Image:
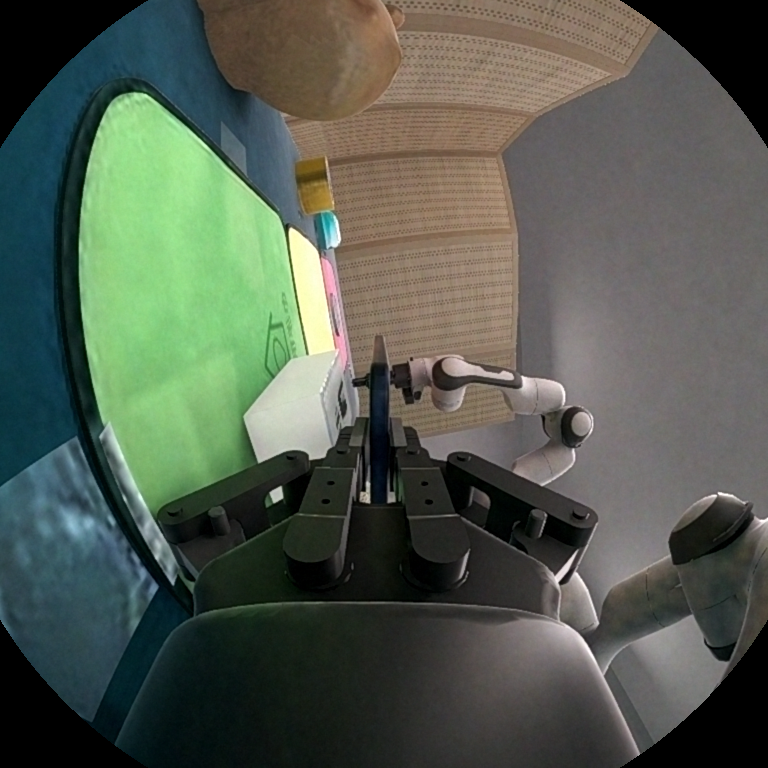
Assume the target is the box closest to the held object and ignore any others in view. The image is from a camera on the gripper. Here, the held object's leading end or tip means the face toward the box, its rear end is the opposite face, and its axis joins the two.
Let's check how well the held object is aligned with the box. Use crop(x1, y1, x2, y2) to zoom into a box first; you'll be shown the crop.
crop(260, 270, 520, 530)
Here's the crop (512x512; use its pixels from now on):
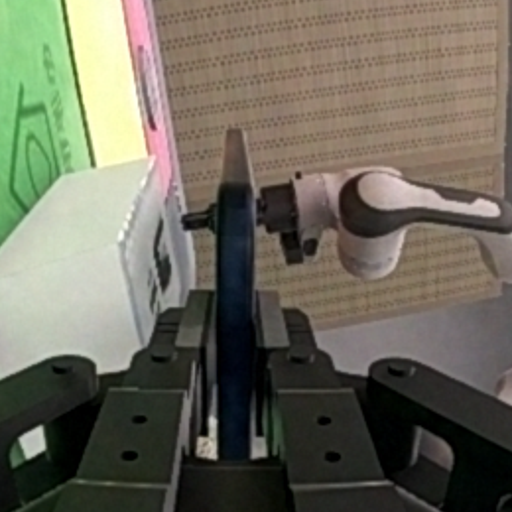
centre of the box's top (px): [160, 270]
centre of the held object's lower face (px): [222, 260]
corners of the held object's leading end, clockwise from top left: [226, 125], [225, 287], [216, 506], [214, 194]
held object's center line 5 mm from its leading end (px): [235, 260]
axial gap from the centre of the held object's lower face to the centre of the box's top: 22.5 mm
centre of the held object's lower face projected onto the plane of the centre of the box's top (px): [161, 269]
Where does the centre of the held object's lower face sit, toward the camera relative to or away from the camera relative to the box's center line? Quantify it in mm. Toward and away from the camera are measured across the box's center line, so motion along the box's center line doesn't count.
Unclear from this view: somewhere between 7.0 mm toward and 18.0 mm away. A closer look or another angle would help.
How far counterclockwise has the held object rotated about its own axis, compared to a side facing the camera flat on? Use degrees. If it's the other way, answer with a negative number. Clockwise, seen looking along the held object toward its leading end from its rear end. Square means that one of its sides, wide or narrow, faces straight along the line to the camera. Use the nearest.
18
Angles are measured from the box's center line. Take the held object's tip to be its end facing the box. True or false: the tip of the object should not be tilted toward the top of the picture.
True
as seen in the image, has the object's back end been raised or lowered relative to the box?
it's been lowered.
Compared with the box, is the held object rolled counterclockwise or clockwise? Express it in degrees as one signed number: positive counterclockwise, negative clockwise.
-2
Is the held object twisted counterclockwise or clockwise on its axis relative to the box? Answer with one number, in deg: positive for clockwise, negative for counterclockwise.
2
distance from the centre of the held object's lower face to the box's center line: 5.4 mm
